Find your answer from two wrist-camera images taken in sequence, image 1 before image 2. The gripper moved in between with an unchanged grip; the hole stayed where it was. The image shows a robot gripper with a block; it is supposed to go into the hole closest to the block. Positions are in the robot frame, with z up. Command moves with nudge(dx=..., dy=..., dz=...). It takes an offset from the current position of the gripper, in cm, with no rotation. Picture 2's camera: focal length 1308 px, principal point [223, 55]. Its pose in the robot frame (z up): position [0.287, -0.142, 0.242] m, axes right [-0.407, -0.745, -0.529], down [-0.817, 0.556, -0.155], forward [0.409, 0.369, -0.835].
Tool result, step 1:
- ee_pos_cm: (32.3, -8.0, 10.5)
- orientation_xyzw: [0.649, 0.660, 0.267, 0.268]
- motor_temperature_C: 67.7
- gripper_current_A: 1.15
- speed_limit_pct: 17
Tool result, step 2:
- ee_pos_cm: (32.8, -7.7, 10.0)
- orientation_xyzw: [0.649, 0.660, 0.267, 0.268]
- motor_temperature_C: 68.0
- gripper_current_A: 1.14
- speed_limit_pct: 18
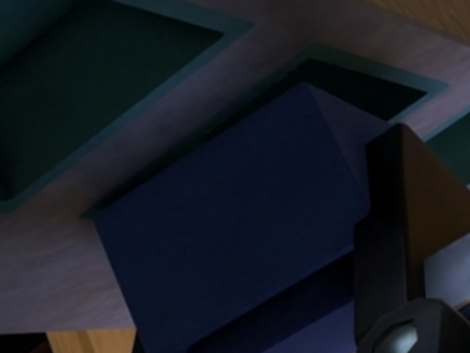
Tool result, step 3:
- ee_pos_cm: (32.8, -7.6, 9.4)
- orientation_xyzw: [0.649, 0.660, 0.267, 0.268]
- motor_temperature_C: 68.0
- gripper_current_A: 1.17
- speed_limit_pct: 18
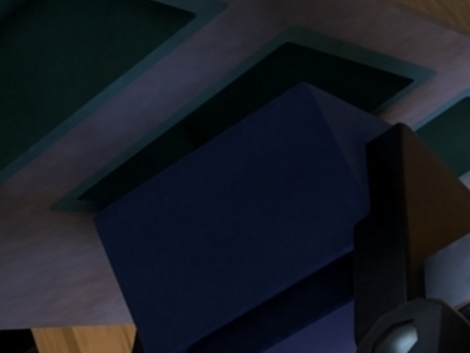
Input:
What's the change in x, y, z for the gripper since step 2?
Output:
(0.0, 0.1, -0.6)
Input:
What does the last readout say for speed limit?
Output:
18%
